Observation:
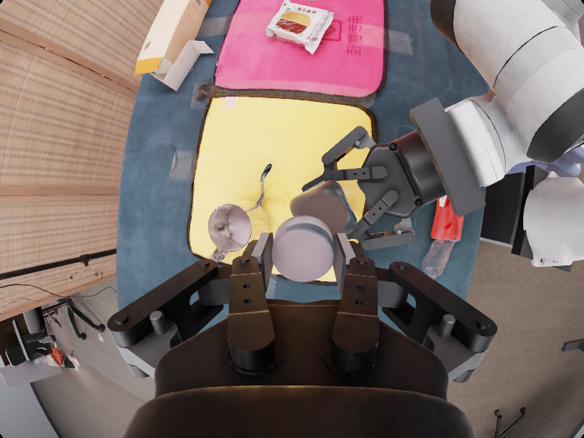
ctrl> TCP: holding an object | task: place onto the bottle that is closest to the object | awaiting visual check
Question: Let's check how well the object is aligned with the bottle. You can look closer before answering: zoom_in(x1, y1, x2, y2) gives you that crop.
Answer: zoom_in(250, 170, 390, 310)
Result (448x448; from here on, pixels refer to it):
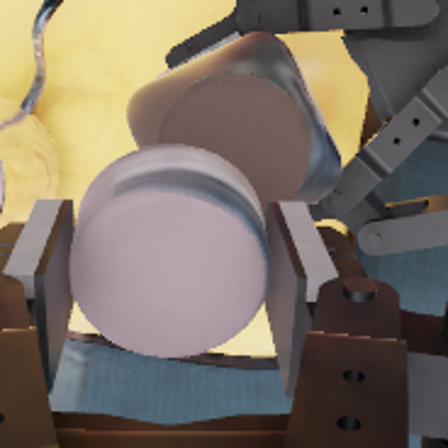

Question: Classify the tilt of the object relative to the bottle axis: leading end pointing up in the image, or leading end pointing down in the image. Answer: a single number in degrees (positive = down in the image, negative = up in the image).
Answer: -20

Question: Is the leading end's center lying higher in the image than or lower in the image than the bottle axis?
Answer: lower

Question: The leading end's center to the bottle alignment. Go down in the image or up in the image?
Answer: up

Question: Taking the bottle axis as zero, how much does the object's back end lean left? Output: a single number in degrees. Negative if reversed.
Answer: -5
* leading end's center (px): (170, 229)
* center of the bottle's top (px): (233, 153)
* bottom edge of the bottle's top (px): (233, 225)
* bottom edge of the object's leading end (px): (169, 306)
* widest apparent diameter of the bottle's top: 145 px
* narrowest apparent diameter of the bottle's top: 142 px
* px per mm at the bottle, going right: 4.6
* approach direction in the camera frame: [0.14, -0.06, 0.99]
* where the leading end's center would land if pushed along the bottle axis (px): (173, 224)
